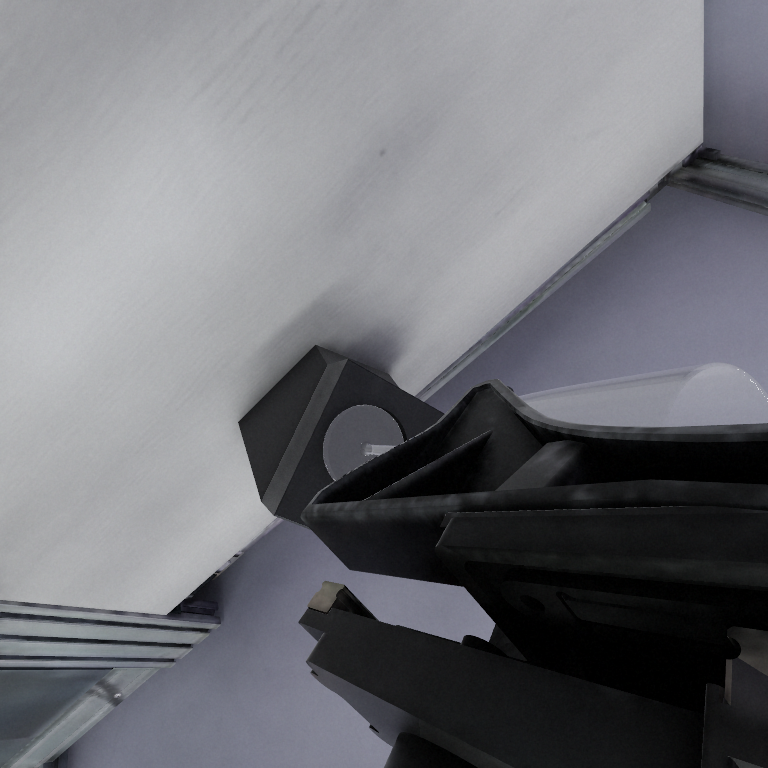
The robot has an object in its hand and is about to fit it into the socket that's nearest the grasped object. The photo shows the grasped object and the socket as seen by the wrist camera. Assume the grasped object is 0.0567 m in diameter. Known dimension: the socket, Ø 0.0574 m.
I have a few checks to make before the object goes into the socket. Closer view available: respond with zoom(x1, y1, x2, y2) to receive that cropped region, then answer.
zoom(240, 340, 440, 540)
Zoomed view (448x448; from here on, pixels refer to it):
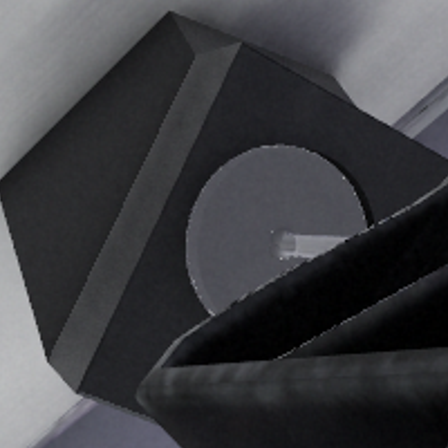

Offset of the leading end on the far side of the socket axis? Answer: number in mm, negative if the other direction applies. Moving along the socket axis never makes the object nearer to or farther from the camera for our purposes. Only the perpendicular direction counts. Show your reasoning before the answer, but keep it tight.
Leading end at (279, 243), socket at (290, 244)
Gap along the axis ≈ 3.8 mm
Pushed straight in, it lands at (274, 242)
Its miss has a component of 16.3 px to the near side
Scale that way ≈ 3.11 px/mm
Offset = 16.3 / 3.11 = 5.2 mm
So: -5.2

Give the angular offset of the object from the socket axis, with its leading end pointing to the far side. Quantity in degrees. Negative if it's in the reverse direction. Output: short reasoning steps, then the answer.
If it were straight, the object would be seen about 24° from end-on
It's seen about 23° from end-on
Its rear end leans 24 - 23 = 1° to the near side, so its leading end points to the far side
So: +1

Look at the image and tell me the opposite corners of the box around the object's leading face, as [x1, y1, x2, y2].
[185, 145, 365, 343]

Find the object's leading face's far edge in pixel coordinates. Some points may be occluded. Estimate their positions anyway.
(364, 261)

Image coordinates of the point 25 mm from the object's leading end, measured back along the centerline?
(316, 246)

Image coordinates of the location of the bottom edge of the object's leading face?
(259, 342)
